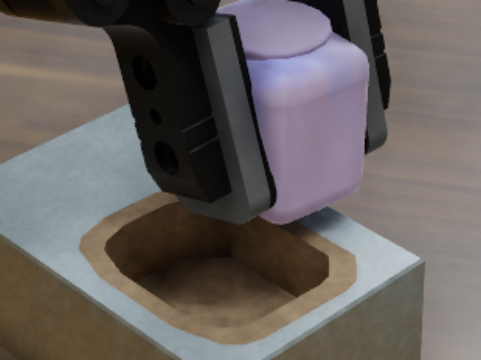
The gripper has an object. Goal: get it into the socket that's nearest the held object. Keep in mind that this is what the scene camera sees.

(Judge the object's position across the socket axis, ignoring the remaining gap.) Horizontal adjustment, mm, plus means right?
-11 mm
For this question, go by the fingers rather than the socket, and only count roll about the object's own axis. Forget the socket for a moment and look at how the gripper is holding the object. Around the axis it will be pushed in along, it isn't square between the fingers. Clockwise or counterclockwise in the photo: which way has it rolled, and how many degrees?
clockwise, 6 degrees
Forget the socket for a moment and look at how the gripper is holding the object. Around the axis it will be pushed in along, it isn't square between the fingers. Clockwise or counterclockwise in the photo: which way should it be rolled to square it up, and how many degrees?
counterclockwise, 6 degrees
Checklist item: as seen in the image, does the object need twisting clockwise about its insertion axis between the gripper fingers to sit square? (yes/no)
No
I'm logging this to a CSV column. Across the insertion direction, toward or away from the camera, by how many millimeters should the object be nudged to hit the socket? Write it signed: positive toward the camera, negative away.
17
